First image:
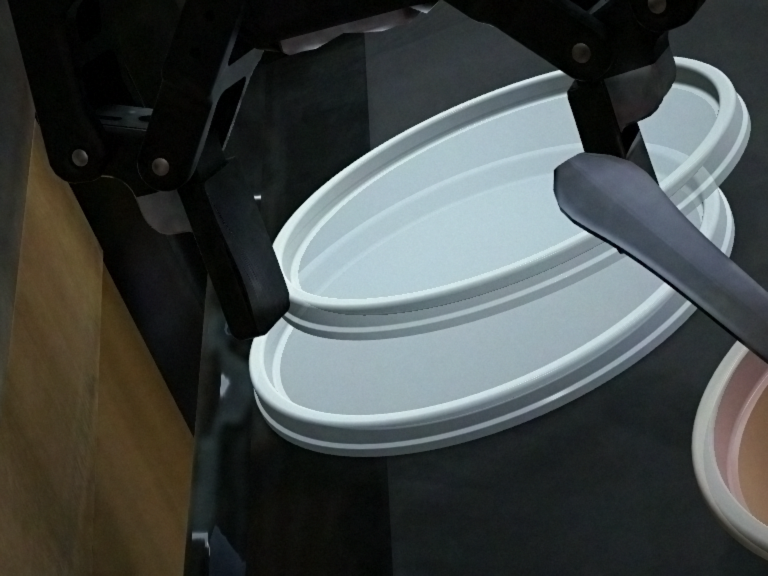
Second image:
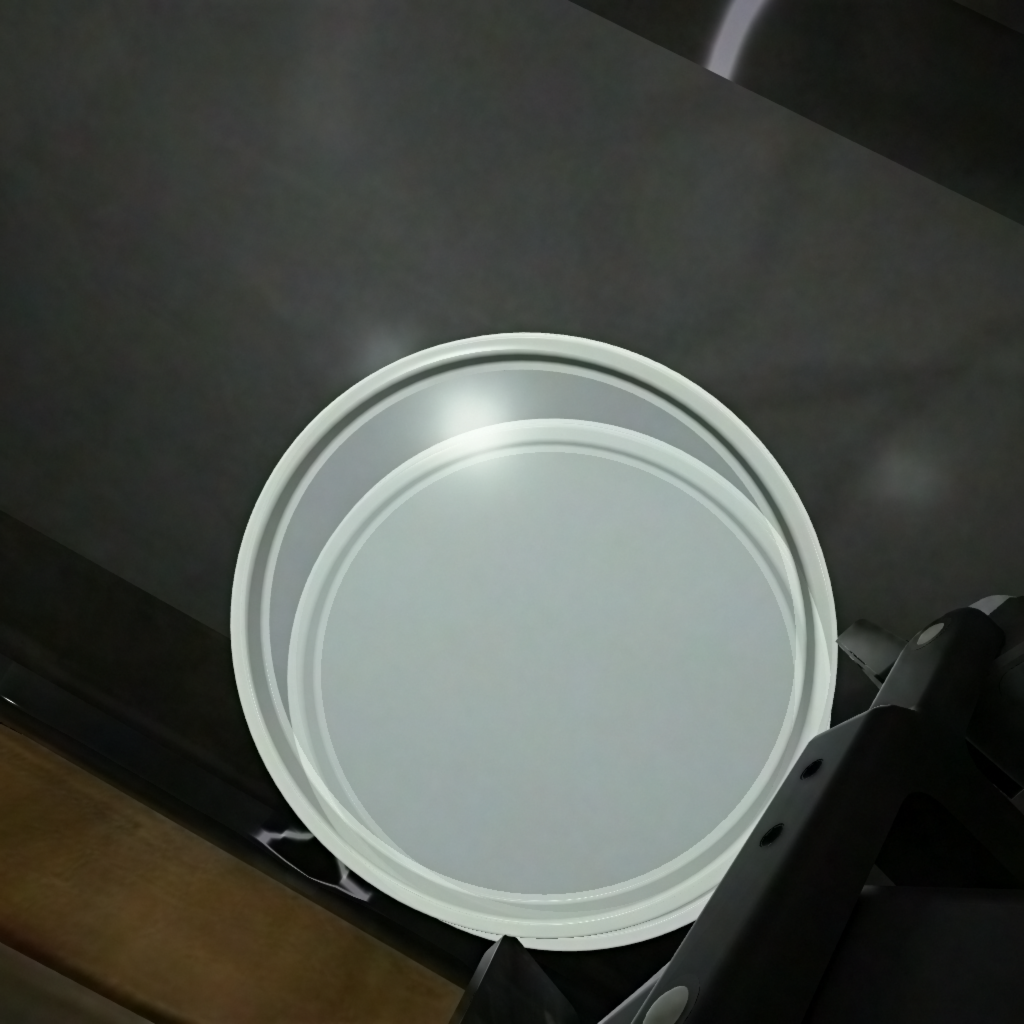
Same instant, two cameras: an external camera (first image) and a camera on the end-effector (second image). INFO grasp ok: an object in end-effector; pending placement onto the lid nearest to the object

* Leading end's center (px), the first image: [508, 203]
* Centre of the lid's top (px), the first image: [478, 272]
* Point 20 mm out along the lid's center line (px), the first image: [447, 201]
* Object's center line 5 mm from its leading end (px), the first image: [500, 185]
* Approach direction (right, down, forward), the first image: [0.38, 0.82, 0.42]
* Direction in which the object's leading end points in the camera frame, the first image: [0.38, 0.85, 0.37]
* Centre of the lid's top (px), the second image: [547, 698]
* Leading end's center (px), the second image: [518, 635]
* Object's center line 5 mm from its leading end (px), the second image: [514, 641]
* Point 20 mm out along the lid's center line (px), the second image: [541, 736]
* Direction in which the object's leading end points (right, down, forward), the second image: [0.17, -0.07, 0.98]
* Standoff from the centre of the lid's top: 8.3 mm
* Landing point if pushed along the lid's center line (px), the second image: [522, 624]
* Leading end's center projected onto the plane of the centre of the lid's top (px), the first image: [520, 232]
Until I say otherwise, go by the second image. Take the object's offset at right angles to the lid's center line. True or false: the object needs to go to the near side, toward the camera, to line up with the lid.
False
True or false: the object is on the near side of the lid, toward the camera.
True
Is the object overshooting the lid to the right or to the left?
left
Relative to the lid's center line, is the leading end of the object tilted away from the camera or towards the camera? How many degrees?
Away, 1 degree
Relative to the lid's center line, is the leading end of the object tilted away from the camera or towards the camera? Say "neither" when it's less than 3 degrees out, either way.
neither
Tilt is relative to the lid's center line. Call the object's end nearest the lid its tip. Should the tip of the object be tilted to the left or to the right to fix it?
The tip should be tilted to the left.
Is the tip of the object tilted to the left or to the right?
The tip is tilted to the right.
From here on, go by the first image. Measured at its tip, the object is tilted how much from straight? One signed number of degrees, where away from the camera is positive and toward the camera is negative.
-4°
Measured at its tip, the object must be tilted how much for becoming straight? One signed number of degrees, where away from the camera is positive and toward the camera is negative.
+4°
